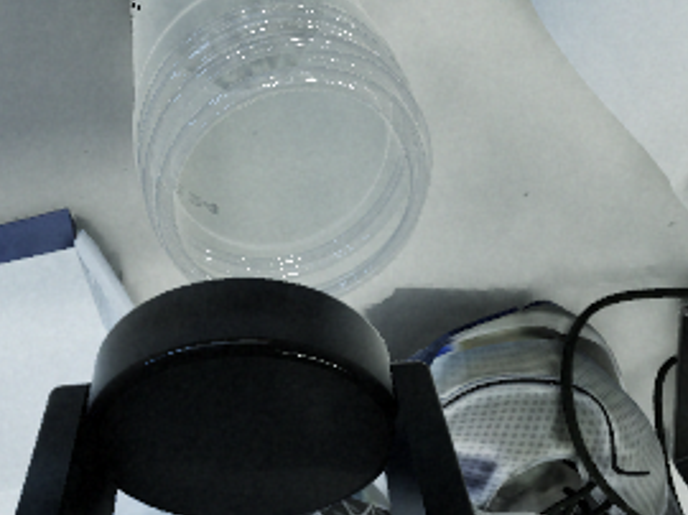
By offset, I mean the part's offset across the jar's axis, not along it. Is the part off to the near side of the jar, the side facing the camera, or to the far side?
far
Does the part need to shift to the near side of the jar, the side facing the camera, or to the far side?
near
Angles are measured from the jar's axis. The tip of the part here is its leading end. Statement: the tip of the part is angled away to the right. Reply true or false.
true
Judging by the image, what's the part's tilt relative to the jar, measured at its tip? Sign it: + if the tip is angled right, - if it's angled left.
6.6°
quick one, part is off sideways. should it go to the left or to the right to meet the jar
to the right
